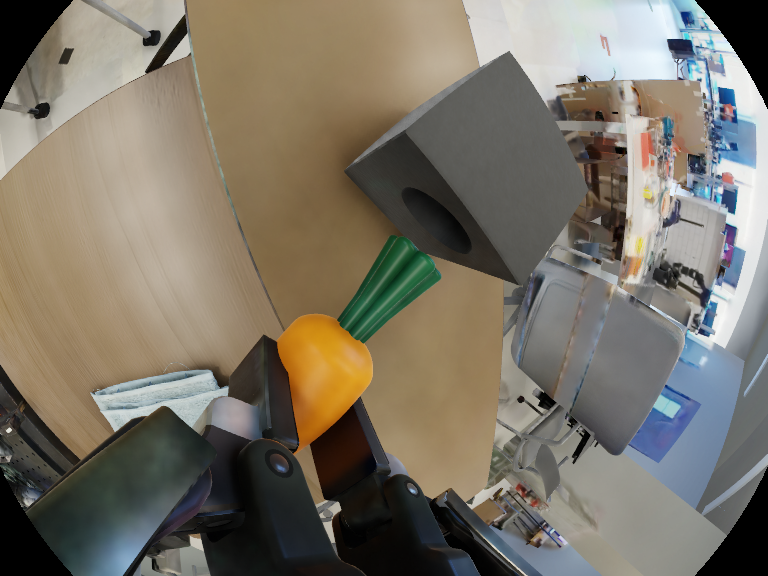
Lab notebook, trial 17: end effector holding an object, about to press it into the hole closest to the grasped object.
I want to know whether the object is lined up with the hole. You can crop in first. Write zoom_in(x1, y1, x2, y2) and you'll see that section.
zoom_in(250, 120, 620, 490)
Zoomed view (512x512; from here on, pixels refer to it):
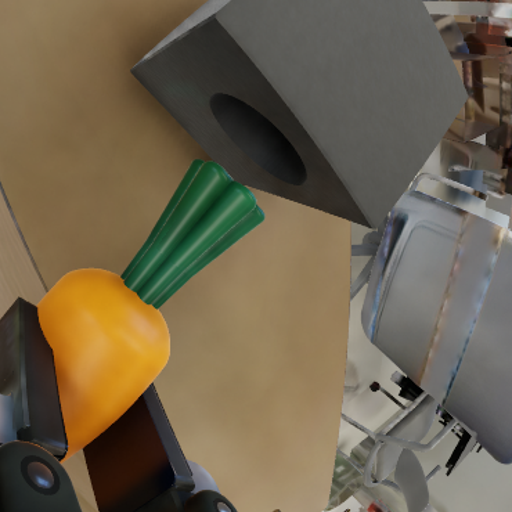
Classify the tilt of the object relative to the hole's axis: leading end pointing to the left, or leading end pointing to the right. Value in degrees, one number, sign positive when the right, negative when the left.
-2
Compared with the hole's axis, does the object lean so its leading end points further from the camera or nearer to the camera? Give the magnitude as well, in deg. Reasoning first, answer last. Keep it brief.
If it were straight, the object would be seen about 78° from end-on
It's seen about 78° from end-on
Its rear end leans 78 - 78 = 0°
=> 0°
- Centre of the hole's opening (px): (256, 140)
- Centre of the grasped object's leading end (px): (233, 183)
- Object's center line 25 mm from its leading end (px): (158, 270)
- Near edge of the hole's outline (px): (271, 123)
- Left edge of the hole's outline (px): (209, 98)
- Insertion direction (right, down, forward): [0.68, -0.73, 0.04]
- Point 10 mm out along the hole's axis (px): (228, 170)
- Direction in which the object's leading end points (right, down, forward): [0.66, -0.75, 0.04]
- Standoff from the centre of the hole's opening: 12.1 mm
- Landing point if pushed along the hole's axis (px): (269, 145)
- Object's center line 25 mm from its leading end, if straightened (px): (155, 267)
